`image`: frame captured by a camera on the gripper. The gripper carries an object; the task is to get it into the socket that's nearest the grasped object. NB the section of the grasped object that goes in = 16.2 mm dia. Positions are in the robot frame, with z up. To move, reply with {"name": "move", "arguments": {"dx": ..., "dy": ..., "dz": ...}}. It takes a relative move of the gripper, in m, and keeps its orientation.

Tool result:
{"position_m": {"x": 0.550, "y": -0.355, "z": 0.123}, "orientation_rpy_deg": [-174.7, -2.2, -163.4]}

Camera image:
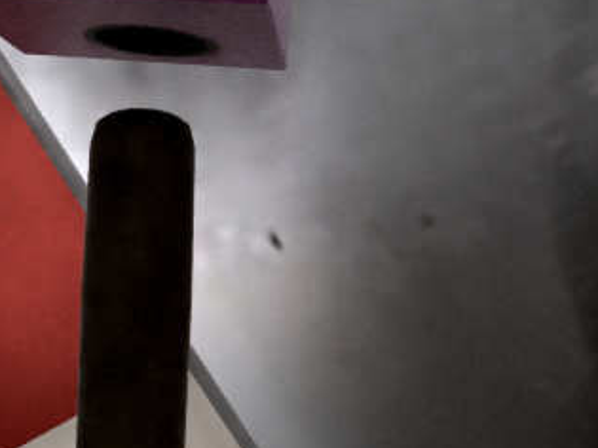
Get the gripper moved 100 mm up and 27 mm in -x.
{"name": "move", "arguments": {"dx": -0.027, "dy": 0.000, "dz": 0.100}}
